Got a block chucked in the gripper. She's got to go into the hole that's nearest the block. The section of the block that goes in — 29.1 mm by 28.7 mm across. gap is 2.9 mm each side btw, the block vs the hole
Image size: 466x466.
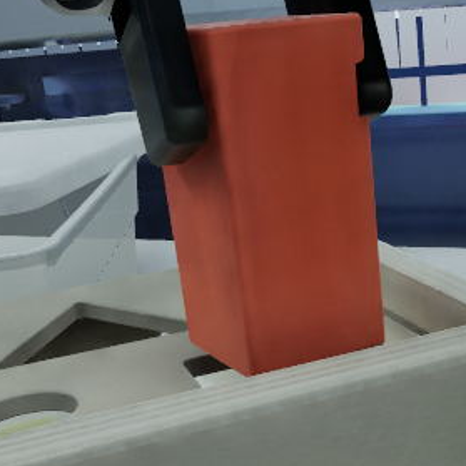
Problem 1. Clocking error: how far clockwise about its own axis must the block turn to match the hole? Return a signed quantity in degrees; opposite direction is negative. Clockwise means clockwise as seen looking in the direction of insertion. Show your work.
Across its bottom, its midline runs from (219, 363) to (346, 326)
Matched to the hole, that would run from (215, 359) to (352, 329)
So it's rolled about 9° anticlockwise
=> 9
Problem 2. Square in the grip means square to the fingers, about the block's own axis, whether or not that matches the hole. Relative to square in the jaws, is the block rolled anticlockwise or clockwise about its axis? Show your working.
Across its bottom, its midline runs from (219, 363) to (346, 326)
Square in the fingers, that would run from (216, 361) to (350, 328)
So it's rolled about 7° anticlockwise
=> anticlockwise
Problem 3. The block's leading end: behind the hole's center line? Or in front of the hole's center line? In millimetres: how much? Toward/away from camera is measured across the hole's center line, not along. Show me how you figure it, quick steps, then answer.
Bottom at (285, 344), hole at (284, 367)
Gap along the axis ≈ 6.5 mm
Pushed straight in, it lands at (289, 374)
Its miss has a component of 7.5 px toward the viewer
Scale that way ≈ 1.81 px/mm
Offset = 7.5 / 1.81 = 4.1 mm
=> in front, 4.1 mm
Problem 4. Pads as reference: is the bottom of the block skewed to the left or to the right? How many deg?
0°
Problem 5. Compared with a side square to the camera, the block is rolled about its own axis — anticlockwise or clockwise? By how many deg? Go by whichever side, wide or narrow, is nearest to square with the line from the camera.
anticlockwise, 27°
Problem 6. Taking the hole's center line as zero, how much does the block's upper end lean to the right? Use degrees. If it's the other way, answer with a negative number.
1
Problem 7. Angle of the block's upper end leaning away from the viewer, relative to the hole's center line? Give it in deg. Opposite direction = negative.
0
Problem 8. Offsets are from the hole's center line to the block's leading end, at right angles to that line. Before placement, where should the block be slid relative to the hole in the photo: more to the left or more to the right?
It should be slid more to the left.
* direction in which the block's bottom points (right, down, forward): [0.08, 0.93, 0.36]
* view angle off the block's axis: 70°
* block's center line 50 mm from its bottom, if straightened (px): (253, 81)
